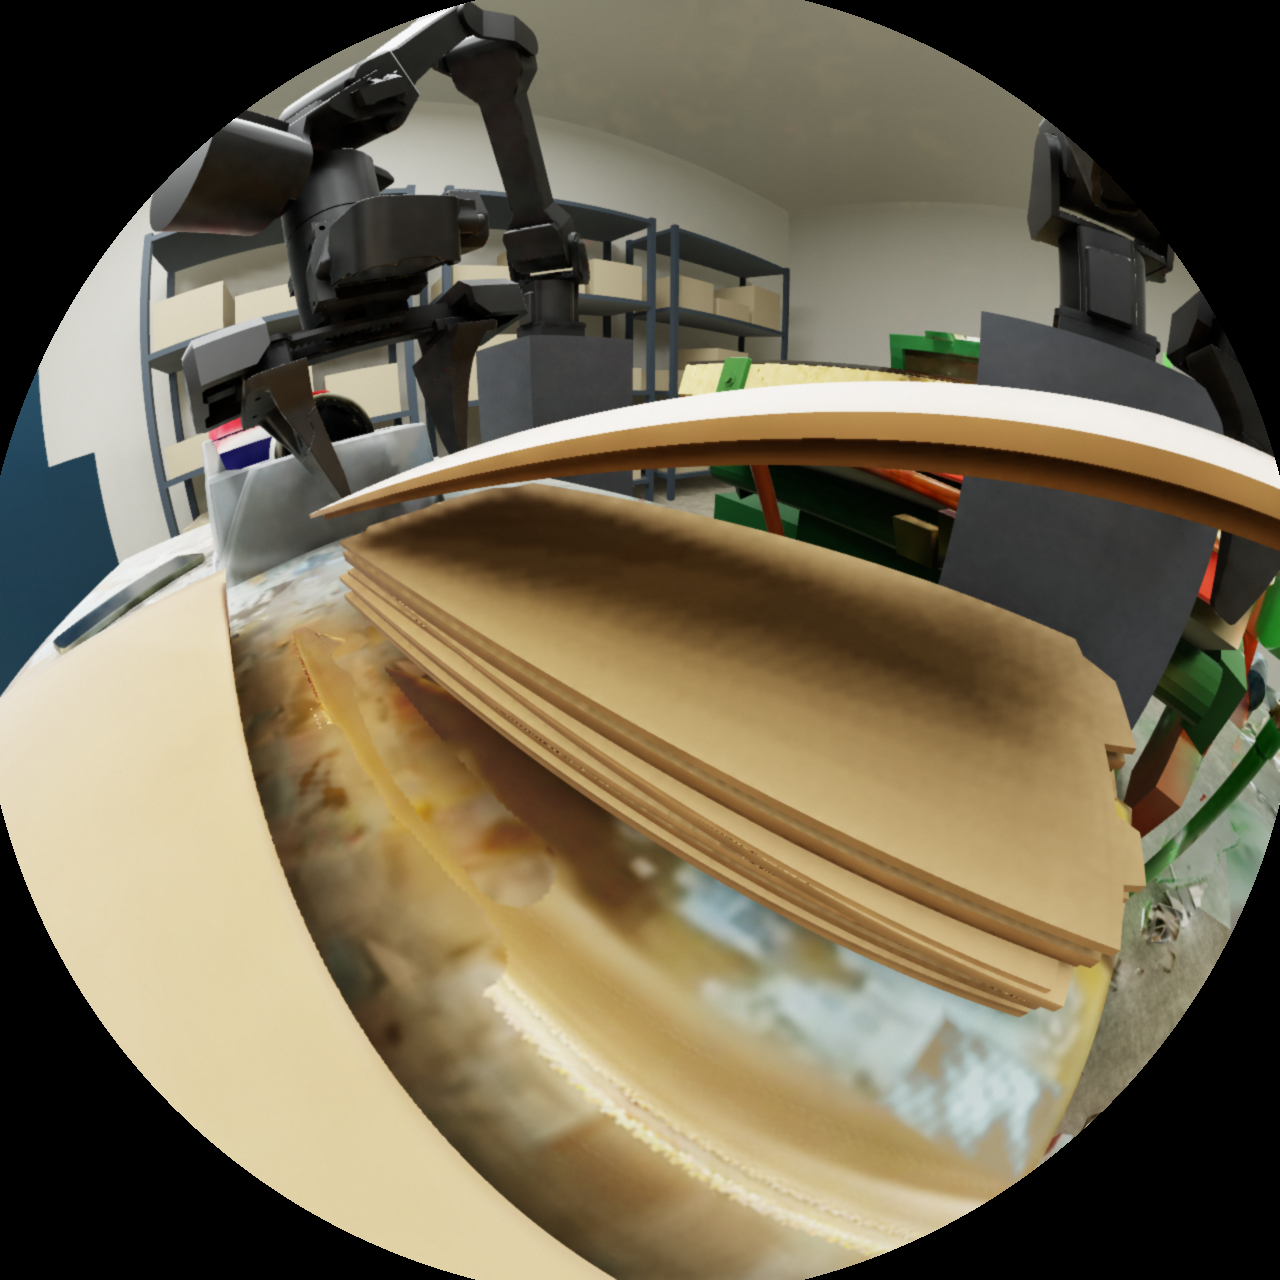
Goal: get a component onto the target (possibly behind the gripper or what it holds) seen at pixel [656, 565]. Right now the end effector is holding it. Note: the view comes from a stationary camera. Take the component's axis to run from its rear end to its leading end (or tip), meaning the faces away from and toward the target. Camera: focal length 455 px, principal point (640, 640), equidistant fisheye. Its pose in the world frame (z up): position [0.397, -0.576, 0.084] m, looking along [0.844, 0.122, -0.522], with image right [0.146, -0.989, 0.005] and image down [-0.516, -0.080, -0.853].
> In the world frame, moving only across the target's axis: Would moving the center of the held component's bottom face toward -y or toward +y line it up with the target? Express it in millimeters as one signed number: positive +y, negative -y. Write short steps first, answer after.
Move to the right ≈ 0.5 mm, along [0.11, -0.99, 0.00]
Move away from the viewer ≈ 8.6 mm, along [0.99, 0.11, 0.00]
y: 0.5 × -0.99 + 8.6 × 0.11 = 0.5 mm
So: +0.5
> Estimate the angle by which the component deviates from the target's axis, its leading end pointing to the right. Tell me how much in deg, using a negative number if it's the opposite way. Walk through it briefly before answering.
Leading end at (656, 424)
10 mm back along its center line: (649, 388)
If it were straight, that would be at (657, 387)
The difference has a component of 7.9 px to the left
At about 3.85 px/mm, that's 7.9 / 3.85 = 2.1 mm
Its rear end leans asin(2.1 / 10) = 12° that way, so its leading end points to the right
So: +12
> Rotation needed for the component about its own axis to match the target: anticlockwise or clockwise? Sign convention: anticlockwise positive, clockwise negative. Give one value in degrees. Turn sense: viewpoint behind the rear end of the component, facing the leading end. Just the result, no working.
0
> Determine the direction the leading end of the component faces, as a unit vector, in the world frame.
[0.01, -0.21, -0.98]
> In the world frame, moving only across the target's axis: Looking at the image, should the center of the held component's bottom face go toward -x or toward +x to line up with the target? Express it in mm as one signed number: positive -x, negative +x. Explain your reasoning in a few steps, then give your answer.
Move to the right ≈ 0.5 mm, along [0.11, -0.99, 0.00]
Move away from the viewer ≈ 8.6 mm, along [0.99, 0.11, 0.00]
x: 0.5 × 0.11 + 8.6 × 0.99 = 8.6 mm
So: -8.6
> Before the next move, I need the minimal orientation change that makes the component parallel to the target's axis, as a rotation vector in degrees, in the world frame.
[12, 1, 0]
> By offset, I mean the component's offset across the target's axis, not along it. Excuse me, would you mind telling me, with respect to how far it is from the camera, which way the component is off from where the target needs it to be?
Too near the camera
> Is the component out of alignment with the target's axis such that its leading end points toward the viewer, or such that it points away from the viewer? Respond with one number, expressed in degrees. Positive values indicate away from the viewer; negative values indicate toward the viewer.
-1
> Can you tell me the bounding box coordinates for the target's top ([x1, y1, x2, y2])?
[332, 480, 1172, 968]
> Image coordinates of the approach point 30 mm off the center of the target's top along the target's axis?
(657, 471)
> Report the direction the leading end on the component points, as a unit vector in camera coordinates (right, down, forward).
[0.20, 0.84, 0.50]
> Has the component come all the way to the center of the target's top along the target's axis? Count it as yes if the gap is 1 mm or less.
no
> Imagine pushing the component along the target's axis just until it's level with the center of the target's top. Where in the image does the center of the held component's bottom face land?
(654, 576)
